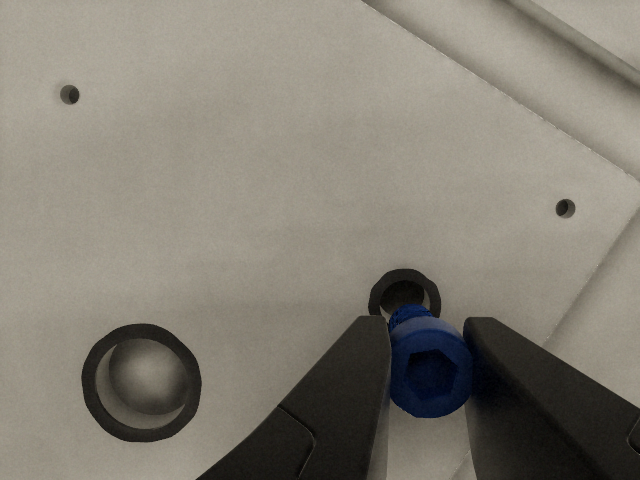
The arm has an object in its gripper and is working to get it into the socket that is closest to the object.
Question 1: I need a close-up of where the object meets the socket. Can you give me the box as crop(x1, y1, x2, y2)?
crop(300, 260, 460, 420)
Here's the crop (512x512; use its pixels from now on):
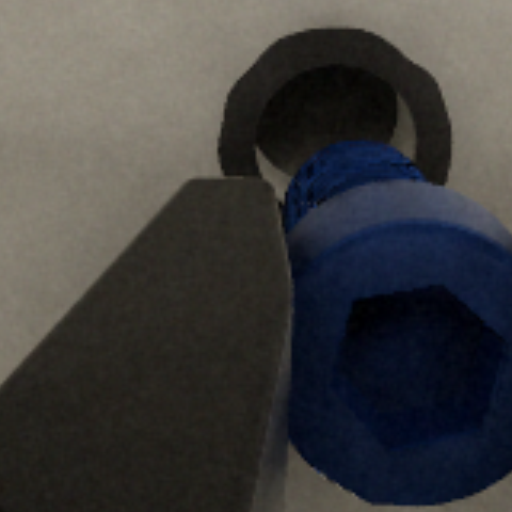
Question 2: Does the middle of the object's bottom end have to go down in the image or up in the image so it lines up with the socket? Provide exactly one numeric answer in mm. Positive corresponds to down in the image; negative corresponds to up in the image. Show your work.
Leading end at (356, 210), socket at (335, 144)
Gap along the axis ≈ 1.0 mm
Pushed straight in, it lands at (355, 206)
Its miss has a component of 61.7 px down in the image
Scale that way ≈ 17.89 px/mm
Offset = 61.7 / 17.89 = 3.4 mm
Answer: -3.4
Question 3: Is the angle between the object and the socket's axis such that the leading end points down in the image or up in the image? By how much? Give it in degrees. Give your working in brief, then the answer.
Leading end at (356, 210)
20 mm back along its center line: (395, 310)
If it were straight, that would be at (394, 310)
The difference has a component of 0.3 px down in the image
At about 21.1 px/mm, that's 0.3 / 21.1 = 0.0 mm
Its rear end leans asin(0.0 / 20) = 0° that way
Answer: 0°
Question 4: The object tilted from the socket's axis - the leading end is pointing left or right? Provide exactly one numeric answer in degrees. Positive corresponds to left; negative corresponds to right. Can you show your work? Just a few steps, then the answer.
Leading end at (356, 210)
20 mm back along its center line: (395, 310)
If it were straight, that would be at (394, 310)
The difference has a component of 0.8 px right
At about 21.73 px/mm, that's 0.8 / 21.73 = 0.0 mm
Its rear end leans asin(0.0 / 20) = 0° that way
Answer: 0
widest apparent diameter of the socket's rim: 161 px
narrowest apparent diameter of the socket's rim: 157 px
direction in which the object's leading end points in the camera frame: [0.03, -0.12, 0.99]
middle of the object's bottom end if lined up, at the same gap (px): (337, 147)
